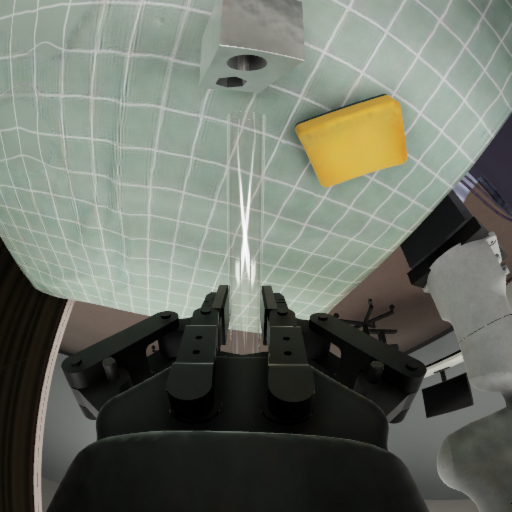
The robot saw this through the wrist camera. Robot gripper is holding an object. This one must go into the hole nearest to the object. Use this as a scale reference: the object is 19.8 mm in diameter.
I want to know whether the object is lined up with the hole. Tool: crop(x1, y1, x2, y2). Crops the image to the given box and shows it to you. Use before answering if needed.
crop(80, 0, 350, 270)
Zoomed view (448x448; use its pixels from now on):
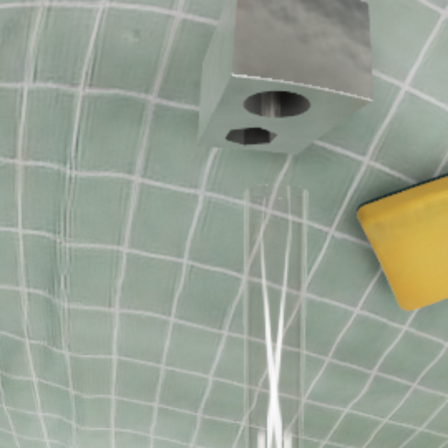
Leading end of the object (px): [276, 190]
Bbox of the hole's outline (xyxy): [243, 90, 310, 117]
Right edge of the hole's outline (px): [310, 105]
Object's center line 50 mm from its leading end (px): [274, 343]
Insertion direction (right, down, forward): [0.01, -0.95, -0.31]
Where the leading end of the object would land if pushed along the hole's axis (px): [277, 112]
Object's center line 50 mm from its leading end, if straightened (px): [274, 343]

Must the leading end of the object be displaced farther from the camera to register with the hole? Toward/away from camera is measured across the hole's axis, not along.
No
